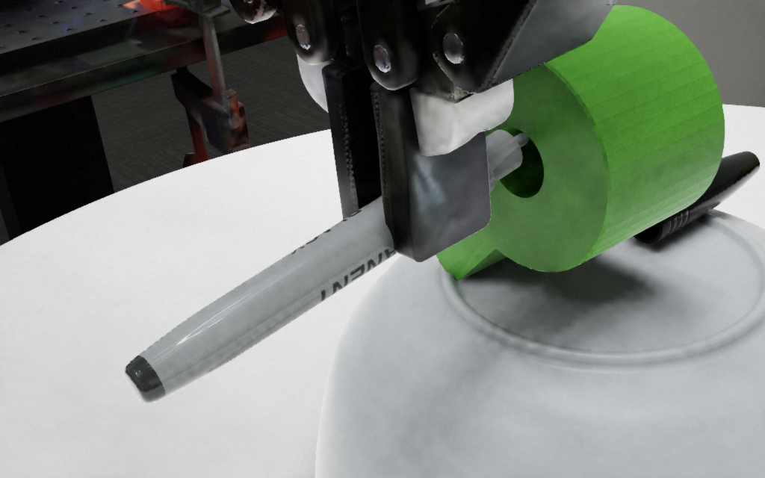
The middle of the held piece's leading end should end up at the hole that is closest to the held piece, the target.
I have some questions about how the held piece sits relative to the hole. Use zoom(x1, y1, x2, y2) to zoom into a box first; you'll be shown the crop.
zoom(410, 40, 610, 240)
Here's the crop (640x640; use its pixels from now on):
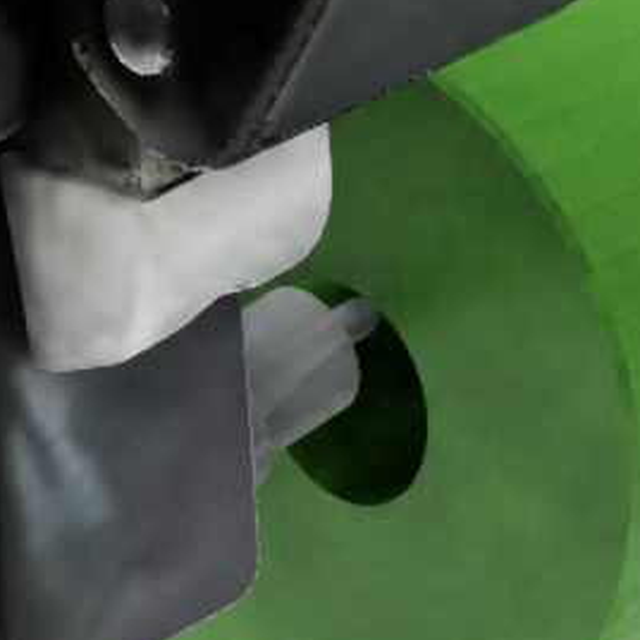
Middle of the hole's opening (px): (340, 393)
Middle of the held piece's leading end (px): (372, 307)
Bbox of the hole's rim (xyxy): [258, 279, 427, 504]
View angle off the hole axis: 50 degrees
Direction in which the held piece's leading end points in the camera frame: [0.75, -0.48, 0.46]
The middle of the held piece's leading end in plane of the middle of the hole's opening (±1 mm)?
Yes
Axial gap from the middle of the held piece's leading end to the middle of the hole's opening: 1 mm
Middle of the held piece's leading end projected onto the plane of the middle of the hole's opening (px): (381, 304)
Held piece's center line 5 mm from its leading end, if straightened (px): (322, 329)
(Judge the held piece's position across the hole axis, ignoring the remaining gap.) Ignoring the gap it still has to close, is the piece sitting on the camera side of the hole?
Yes
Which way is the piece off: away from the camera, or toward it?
toward
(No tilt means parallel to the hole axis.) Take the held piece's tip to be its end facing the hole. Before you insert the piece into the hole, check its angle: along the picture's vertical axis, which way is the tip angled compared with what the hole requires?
Up
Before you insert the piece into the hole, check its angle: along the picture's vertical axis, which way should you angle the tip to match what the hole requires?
Down
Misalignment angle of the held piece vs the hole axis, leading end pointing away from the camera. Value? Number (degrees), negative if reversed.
-3
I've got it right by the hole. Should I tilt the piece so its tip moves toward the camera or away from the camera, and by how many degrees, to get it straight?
Tip away from the camera, 3°
